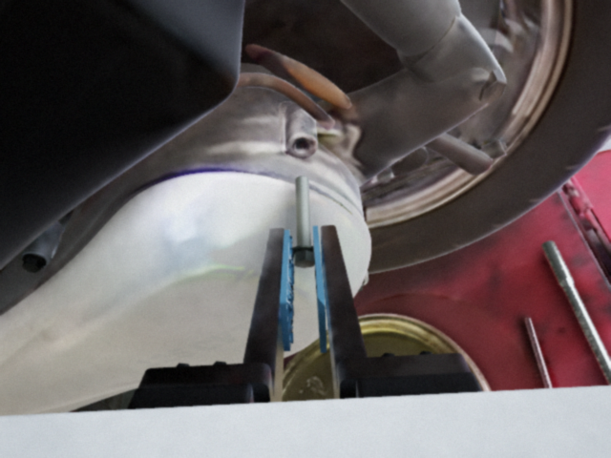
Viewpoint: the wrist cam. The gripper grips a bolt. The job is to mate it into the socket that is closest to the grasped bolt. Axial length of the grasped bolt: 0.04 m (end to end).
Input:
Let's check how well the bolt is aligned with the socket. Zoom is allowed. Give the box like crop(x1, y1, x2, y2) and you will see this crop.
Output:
crop(260, 140, 380, 260)
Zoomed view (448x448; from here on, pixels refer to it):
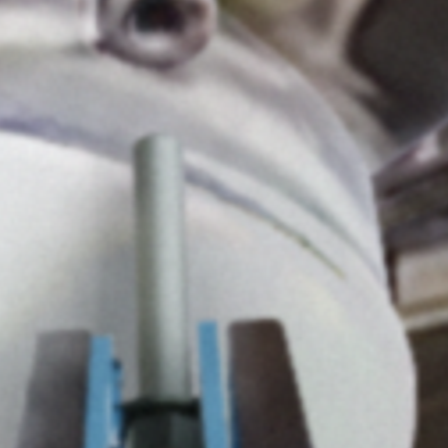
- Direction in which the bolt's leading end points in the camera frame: [-0.03, -0.91, 0.42]
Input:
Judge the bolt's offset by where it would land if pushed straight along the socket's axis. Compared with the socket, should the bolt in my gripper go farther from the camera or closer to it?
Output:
It should go closer to the camera.
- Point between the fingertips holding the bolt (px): [163, 408]
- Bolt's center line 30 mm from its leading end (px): [165, 381]
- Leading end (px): [157, 144]
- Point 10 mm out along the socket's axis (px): [157, 79]
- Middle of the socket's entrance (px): [156, 25]
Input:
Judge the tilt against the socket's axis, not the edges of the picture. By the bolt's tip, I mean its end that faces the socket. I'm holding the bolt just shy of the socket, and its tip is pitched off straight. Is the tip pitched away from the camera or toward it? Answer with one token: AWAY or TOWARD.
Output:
TOWARD
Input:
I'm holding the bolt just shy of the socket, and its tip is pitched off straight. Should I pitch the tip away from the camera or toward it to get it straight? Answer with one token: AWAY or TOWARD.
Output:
AWAY
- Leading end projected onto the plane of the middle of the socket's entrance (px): [154, 45]
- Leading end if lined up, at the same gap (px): [159, 124]
